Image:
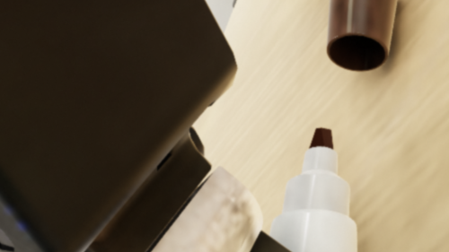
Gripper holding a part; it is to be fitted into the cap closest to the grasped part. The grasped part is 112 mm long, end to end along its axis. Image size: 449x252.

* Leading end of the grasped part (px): (325,126)
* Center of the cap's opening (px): (357,53)
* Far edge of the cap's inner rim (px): (354,70)
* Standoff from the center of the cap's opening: 22.5 mm
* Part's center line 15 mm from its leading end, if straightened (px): (315,194)
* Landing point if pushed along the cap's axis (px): (337,44)

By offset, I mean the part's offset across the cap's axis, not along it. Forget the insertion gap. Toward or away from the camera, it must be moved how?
Away from the camera

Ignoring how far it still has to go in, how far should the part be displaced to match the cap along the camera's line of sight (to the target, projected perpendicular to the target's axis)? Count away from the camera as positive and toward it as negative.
+2.5 mm

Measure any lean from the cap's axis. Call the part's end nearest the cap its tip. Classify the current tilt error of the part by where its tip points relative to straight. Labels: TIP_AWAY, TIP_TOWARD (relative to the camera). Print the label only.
TIP_TOWARD

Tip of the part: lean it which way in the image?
Right

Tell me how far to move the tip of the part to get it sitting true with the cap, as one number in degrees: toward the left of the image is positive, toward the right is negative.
-3°

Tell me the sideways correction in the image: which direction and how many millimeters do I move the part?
Right, 5.2 mm

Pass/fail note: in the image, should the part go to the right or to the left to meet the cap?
To the right
